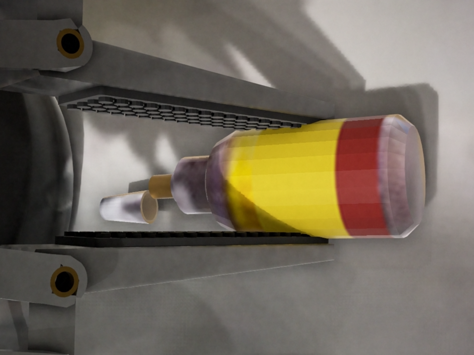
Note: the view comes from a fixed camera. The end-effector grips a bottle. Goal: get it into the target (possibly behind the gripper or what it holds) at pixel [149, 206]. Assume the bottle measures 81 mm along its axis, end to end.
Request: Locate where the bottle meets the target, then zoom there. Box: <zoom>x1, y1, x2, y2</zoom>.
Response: <zoom>100, 90, 270, 260</zoom>
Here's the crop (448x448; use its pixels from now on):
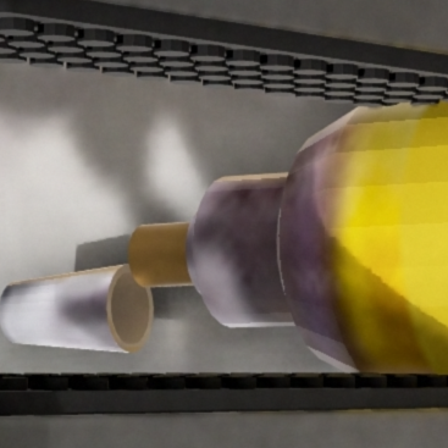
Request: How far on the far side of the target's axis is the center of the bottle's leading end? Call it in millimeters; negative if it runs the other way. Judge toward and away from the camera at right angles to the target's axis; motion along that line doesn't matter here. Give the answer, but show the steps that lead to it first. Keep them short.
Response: Leading end at (145, 256), target at (130, 308)
Gap along the axis ≈ 3.9 mm
Pushed straight in, it lands at (116, 257)
Its miss has a component of 11.8 px towards the camera
Scale that way ≈ 4.39 px/mm
Offset = 11.8 / 4.39 = 2.7 mm
Answer: -2.7
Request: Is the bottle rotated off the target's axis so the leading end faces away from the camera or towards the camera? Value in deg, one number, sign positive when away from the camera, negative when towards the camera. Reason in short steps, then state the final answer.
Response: If it were straight, the bottle would be seen about 59° from end-on
It's seen about 58° from end-on
Its back end leans 59 - 58 = 1° towards the camera, so its leading end points away from the camera
Answer: 1
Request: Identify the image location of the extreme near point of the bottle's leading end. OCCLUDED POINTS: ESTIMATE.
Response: (127, 256)
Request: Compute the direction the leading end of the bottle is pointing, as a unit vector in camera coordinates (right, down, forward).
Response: [-0.90, 0.04, 0.43]
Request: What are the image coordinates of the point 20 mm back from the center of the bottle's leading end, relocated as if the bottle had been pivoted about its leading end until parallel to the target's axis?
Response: (296, 248)
